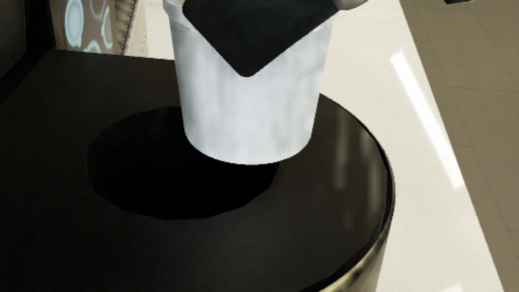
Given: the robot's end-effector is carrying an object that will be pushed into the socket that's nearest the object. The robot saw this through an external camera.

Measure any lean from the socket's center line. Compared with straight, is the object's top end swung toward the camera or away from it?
The top end is swung away from the camera.

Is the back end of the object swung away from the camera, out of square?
Yes

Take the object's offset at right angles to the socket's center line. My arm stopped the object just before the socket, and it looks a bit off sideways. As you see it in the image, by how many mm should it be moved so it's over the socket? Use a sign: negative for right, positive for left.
+18.4 mm
